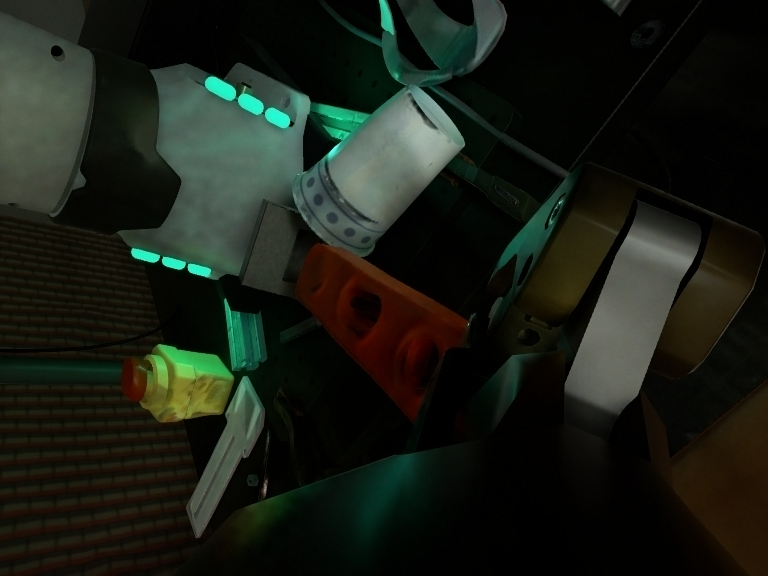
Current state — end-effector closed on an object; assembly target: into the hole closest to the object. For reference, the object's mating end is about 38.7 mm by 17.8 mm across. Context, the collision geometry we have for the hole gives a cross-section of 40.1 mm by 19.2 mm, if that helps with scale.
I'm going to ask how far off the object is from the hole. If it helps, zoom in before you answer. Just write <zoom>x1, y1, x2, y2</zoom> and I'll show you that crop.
<zoom>220, 170, 420, 370</zoom>
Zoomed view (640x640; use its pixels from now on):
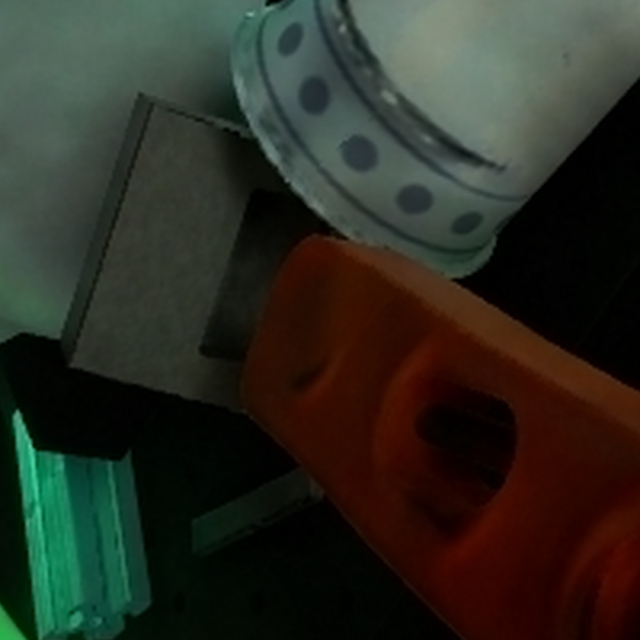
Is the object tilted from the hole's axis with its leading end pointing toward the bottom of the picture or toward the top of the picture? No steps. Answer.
Up
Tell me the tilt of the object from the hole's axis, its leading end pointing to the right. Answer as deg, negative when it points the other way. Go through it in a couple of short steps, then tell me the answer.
Leading end at x=303, y=316
50 mm back along its center line: x=415, y=406
If it were straight, that would be at x=364, y=382
The difference has a component of 51.9 px to the right
At about 5.88 px/mm, that's 51.9 / 5.88 = 8.8 mm
Its back end leans asin(8.8 / 50) = 10° that way, so its leading end points to the left
Final answer: -10
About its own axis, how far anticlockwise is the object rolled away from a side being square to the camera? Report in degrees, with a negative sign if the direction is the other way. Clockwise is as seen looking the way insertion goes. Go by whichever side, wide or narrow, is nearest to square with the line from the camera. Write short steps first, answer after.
Across its leading end, its midline runs from x=279, y=378 to x=327, y=254
Square to the camera, that would run from x=260, y=369 to x=345, y=264
So it's rolled about 20° anticlockwise
Final answer: +20
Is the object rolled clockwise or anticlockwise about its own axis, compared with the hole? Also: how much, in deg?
Clockwise, 2°
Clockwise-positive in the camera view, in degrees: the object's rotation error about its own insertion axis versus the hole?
2°
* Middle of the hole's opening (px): x=268, y=280
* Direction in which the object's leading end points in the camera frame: [-0.49, -0.33, 0.80]
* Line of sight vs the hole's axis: 15°
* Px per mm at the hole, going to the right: 4.6
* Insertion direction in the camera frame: [-0.33, -0.25, 0.91]
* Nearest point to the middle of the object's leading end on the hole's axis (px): x=303, y=317
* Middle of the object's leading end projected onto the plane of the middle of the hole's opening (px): x=268, y=279
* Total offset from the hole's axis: 0.1 mm
